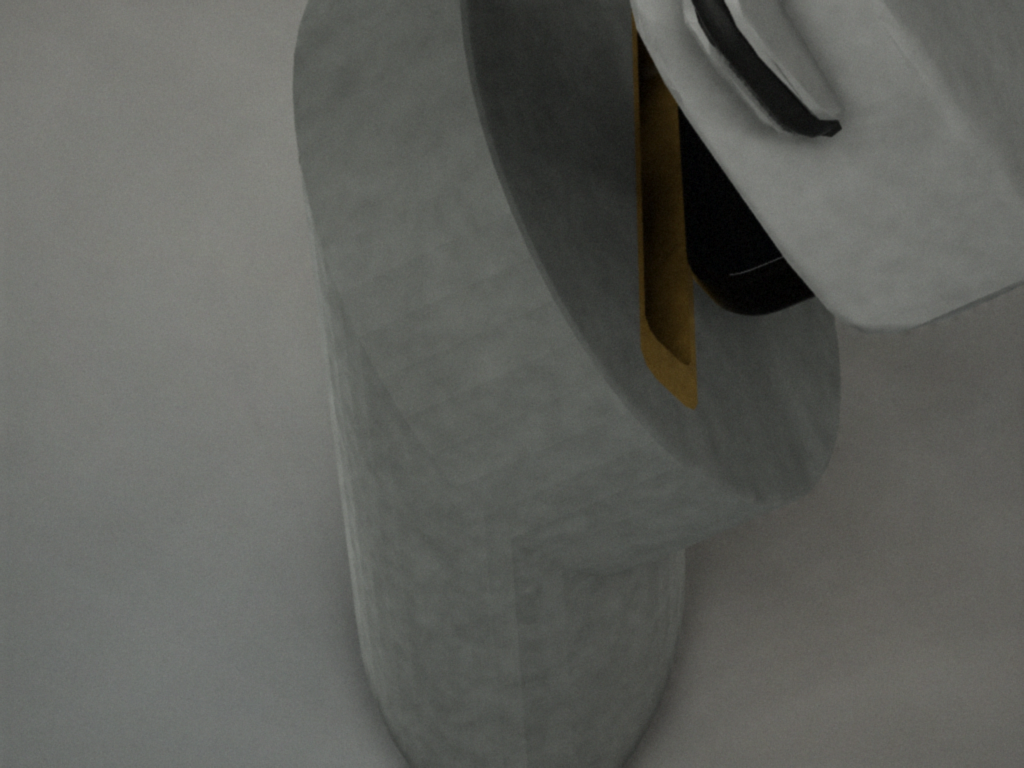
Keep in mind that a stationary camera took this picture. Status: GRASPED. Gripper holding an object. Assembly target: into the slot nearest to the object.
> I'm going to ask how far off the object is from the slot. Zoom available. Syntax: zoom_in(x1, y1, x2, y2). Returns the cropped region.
zoom_in(310, 0, 900, 590)
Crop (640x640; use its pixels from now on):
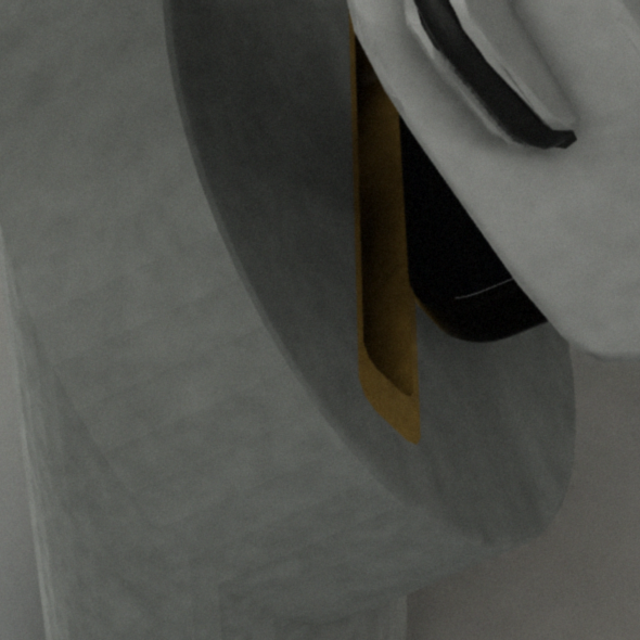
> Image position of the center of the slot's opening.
(383, 200)
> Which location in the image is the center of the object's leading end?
(411, 181)
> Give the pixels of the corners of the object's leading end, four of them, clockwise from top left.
(388, 33), (417, 66), (435, 336), (404, 303)
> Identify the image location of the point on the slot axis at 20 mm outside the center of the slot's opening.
(488, 150)
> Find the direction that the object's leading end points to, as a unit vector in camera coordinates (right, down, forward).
[-0.85, 0.35, 0.40]
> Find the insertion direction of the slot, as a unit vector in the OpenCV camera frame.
[-0.82, 0.37, 0.44]
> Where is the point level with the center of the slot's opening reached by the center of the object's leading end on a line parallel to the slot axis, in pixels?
(377, 197)
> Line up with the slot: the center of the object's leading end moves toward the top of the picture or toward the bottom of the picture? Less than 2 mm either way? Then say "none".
none
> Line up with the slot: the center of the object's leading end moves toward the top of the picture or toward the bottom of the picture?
down
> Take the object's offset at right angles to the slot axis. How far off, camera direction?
1.4 mm too close to the camera.
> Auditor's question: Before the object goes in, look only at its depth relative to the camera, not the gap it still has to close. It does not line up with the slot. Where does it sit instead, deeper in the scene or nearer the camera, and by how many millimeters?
Nearer the camera, 1.4 mm
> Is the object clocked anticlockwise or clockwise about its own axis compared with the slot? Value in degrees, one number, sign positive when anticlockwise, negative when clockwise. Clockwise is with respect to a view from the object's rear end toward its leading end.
1
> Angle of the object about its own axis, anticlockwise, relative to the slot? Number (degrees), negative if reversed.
1
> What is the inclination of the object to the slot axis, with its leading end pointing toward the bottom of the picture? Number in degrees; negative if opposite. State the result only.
-2
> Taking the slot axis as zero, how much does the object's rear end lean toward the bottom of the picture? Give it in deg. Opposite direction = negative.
2
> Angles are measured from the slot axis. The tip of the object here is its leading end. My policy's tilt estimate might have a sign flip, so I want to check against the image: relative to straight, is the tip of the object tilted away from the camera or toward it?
The tip is tilted toward the camera.
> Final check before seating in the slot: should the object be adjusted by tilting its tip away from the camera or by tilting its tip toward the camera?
It should be adjusted by tilting its tip 2° away from the camera.
